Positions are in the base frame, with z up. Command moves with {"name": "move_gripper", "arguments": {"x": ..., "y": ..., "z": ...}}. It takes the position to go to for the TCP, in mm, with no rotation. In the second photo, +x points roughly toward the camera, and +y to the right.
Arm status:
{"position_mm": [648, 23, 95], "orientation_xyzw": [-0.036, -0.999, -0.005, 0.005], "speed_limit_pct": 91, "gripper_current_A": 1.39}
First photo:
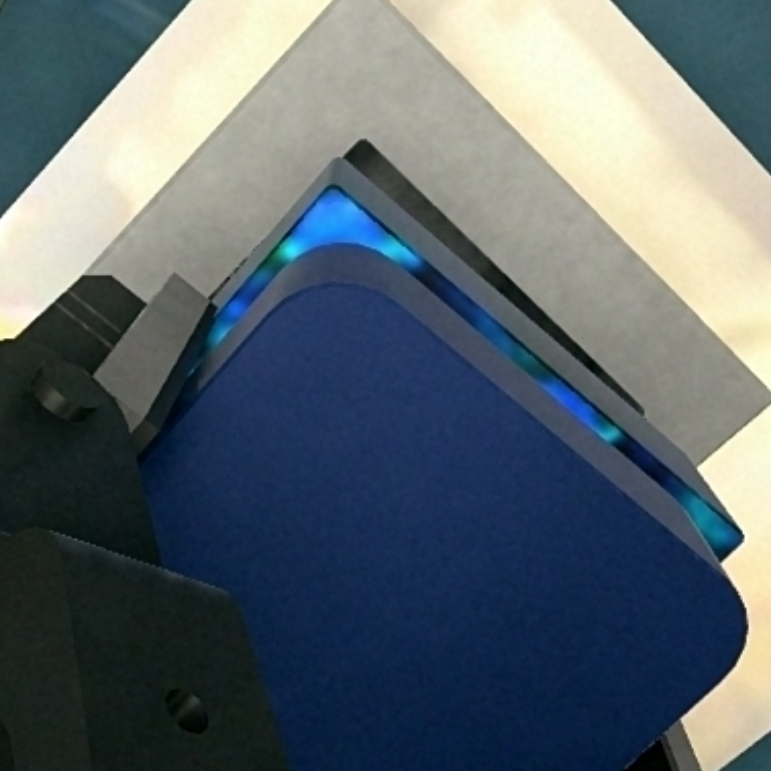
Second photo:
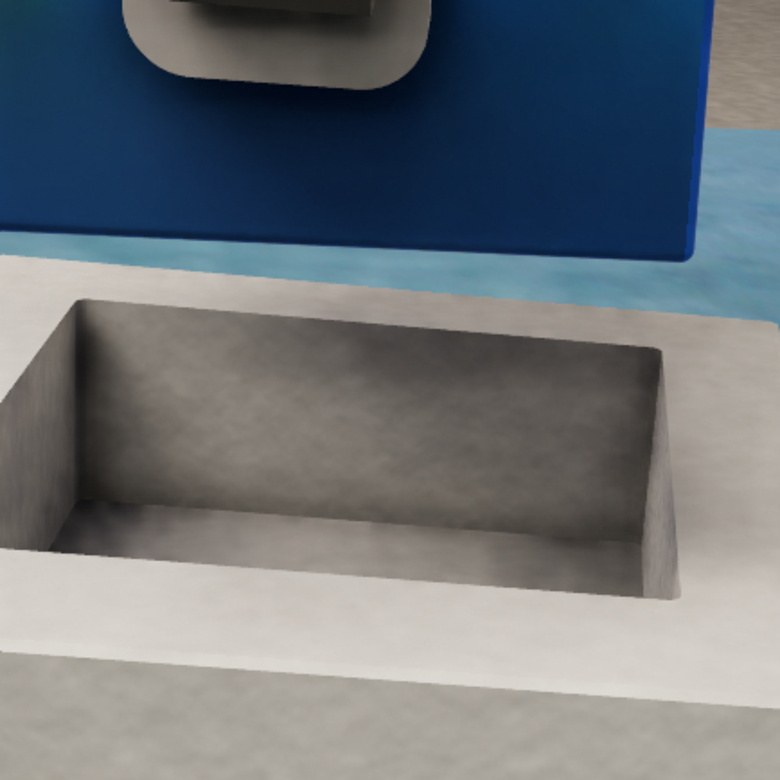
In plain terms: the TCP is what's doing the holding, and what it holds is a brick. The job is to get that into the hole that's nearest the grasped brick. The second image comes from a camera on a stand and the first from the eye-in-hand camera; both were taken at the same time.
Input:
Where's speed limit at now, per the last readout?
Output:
91%
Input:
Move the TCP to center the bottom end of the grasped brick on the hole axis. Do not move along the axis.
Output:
{"name": "move_gripper", "arguments": {"x": 646, "y": 26, "z": 95}}
